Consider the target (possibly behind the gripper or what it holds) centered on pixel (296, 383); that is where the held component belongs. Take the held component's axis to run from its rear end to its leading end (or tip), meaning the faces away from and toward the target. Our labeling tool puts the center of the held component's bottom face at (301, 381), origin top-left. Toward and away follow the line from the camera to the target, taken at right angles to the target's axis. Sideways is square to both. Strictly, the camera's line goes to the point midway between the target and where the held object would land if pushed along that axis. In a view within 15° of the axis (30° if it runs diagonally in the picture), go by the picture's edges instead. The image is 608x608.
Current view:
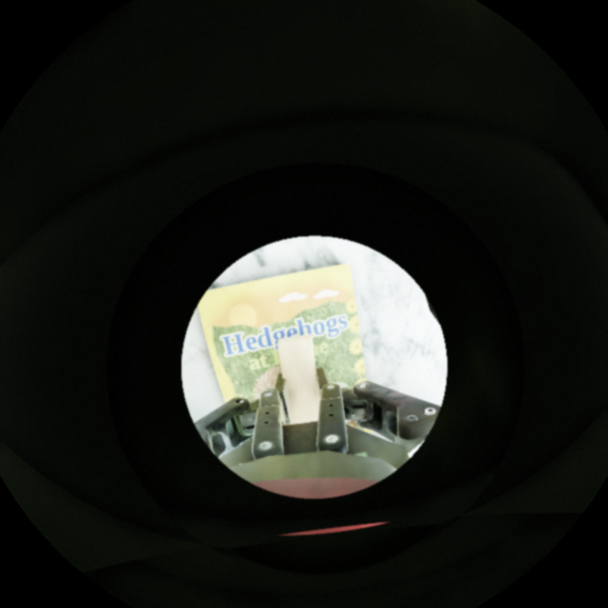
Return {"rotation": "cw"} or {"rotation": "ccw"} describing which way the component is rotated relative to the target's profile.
{"rotation": "cw"}

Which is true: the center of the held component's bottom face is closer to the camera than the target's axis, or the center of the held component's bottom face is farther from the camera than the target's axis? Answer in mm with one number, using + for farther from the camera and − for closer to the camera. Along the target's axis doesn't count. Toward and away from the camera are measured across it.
-7.1

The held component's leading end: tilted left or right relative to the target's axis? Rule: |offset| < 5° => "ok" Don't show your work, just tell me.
right

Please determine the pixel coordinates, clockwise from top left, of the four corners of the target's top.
(194, 292), (349, 262), (371, 438), (252, 473)

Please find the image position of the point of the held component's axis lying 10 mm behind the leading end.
(301, 386)

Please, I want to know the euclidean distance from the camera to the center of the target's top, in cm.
21.1 cm

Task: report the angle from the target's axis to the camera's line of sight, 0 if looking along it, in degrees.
26

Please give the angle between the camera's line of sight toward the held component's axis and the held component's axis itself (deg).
23

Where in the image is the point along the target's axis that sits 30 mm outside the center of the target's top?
(304, 398)

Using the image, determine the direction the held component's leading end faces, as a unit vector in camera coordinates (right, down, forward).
[-0.01, -0.09, 1.00]

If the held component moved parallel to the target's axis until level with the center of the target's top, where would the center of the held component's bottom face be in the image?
(297, 374)
